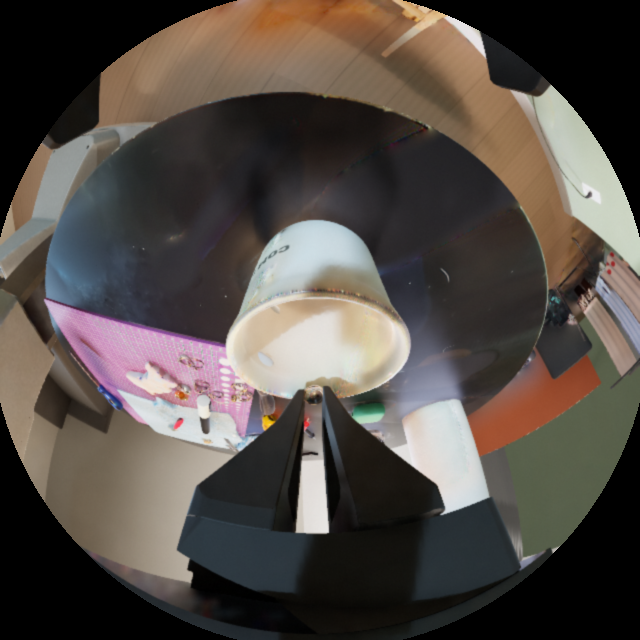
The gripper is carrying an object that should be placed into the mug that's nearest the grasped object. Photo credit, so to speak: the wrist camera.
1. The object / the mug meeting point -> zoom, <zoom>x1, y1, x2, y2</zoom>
<zoom>140, 230, 470, 560</zoom>
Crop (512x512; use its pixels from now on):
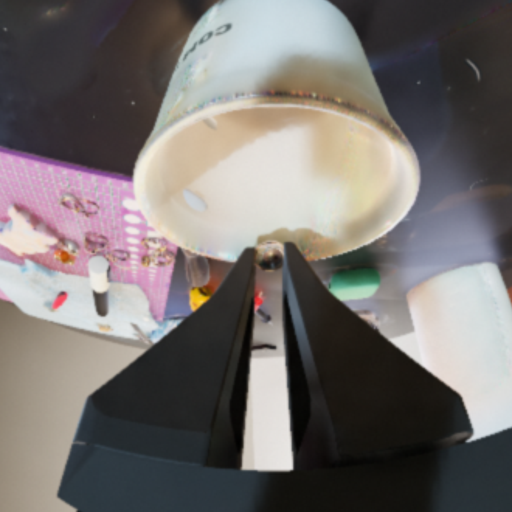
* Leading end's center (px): [270, 254]
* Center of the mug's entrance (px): [274, 209]
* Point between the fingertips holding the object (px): [269, 259]
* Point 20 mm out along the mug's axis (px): [277, 278]
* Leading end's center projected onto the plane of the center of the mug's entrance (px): [269, 246]
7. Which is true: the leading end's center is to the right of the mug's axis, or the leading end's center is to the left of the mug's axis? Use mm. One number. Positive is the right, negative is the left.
-1.7
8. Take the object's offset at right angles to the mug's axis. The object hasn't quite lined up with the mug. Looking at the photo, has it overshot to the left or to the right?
It has overshot to the left.
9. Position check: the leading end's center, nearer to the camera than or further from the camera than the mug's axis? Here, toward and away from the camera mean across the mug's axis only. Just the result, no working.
Further
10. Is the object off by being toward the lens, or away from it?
Away from the lens, 22.9 mm.
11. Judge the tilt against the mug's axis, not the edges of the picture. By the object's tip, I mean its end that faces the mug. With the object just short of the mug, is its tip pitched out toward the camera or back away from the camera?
Back away from the camera
